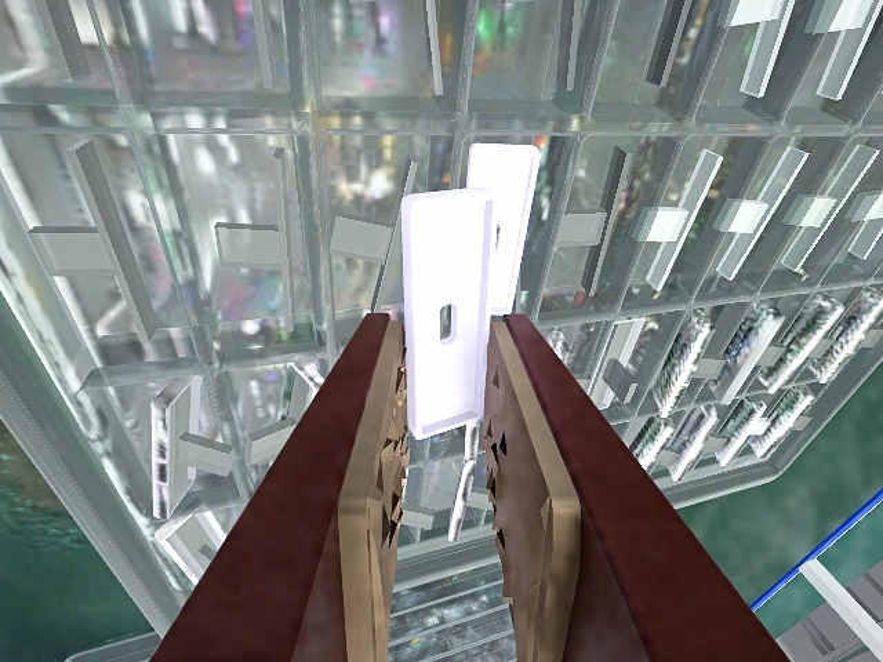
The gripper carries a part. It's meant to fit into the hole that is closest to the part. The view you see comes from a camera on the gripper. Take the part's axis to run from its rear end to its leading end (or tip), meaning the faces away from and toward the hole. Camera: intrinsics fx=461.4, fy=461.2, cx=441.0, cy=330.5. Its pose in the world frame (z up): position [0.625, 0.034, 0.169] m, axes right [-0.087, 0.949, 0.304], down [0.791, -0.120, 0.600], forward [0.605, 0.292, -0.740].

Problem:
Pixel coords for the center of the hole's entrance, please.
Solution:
(387, 254)

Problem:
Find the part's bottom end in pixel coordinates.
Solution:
(443, 319)

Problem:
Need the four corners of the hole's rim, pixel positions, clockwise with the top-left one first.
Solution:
(319, 134), (454, 135), (434, 336), (334, 348)

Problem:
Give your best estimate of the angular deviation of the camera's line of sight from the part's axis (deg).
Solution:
39°

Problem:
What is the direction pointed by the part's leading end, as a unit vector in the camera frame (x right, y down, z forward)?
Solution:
[-0.45, -0.45, 0.77]

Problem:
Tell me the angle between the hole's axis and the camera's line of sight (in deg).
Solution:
31°

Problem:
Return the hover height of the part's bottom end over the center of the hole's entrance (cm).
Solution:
2.4 cm

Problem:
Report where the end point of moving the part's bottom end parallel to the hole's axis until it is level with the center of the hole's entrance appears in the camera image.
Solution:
(401, 241)

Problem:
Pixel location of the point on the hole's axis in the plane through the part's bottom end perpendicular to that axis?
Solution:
(424, 334)

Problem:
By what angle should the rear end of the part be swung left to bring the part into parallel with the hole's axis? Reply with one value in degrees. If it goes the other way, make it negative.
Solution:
+11

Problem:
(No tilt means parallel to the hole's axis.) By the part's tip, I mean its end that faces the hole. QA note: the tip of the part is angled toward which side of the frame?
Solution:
Left

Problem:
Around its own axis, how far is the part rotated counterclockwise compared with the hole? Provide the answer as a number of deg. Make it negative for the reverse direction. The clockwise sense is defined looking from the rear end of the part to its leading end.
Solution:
+1

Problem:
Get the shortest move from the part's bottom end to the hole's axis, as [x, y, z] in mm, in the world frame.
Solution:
[2.3, -2.5, 0.0]

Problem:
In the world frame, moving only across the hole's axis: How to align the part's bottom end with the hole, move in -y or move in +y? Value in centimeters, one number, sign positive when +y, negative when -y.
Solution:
-0.3

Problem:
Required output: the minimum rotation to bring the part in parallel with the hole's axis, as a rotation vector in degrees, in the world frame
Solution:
[9, 9, 0]

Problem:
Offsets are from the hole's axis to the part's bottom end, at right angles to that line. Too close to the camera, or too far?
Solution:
Too close.

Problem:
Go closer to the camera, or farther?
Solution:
Farther.

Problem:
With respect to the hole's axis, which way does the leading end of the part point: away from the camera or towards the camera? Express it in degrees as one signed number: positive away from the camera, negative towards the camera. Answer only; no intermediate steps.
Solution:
+4
